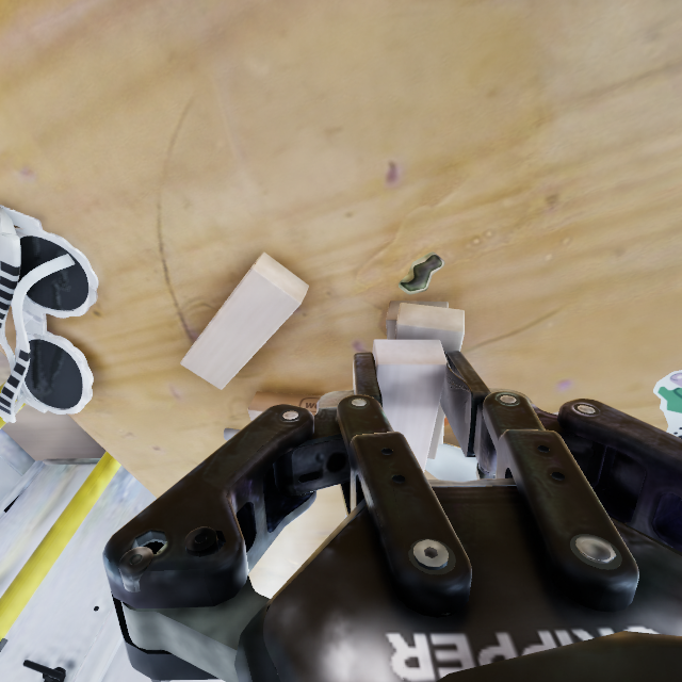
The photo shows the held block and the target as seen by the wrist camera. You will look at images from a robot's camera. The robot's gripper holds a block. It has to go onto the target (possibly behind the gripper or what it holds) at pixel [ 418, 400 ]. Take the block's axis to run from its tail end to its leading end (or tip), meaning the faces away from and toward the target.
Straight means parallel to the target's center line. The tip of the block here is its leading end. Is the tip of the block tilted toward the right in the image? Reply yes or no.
no
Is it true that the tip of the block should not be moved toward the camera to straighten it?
No
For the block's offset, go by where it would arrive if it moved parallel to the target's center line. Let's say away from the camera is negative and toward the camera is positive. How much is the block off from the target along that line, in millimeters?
-4 mm
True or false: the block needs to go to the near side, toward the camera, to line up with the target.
True
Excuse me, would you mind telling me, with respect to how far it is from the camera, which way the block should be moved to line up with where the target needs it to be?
Nearer the camera
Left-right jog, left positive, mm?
-8 mm
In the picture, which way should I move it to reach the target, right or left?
right
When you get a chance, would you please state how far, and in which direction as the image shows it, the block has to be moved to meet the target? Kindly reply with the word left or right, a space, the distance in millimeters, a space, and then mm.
right 8 mm
